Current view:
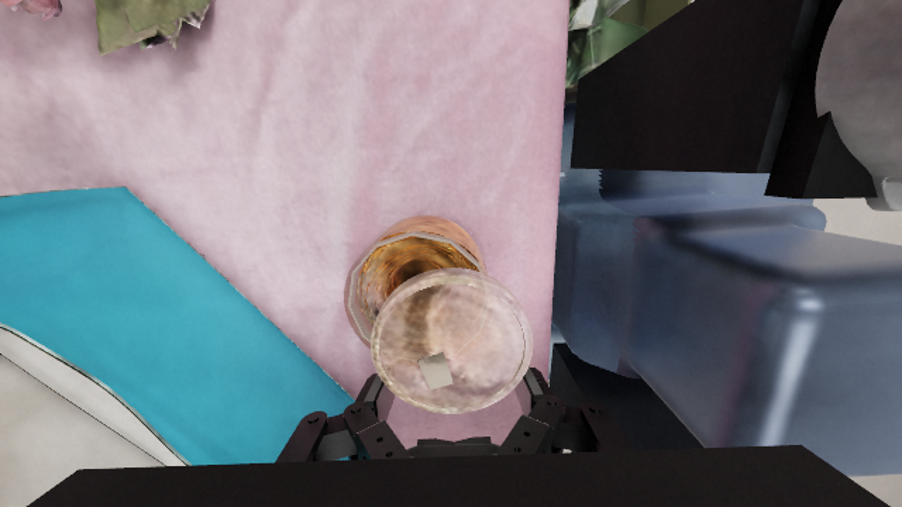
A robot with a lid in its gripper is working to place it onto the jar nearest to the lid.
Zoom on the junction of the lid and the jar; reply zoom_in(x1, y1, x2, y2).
zoom_in(310, 70, 630, 390)
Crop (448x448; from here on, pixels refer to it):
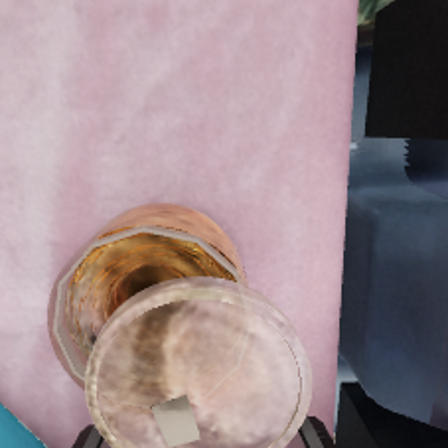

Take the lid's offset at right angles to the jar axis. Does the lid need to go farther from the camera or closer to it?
Closer to the camera, by 19.2 mm.

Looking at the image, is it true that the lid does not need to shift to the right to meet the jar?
Yes
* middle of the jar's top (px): [152, 326]
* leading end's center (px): [198, 376]
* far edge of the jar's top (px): [145, 409]
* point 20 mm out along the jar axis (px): [146, 351]
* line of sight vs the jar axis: 27°
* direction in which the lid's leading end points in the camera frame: [-0.01, -0.30, 0.95]
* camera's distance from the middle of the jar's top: 16.8 cm
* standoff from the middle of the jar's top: 0.33 cm
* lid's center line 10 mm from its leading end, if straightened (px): [198, 391]
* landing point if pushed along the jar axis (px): [198, 372]
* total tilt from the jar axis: 1°
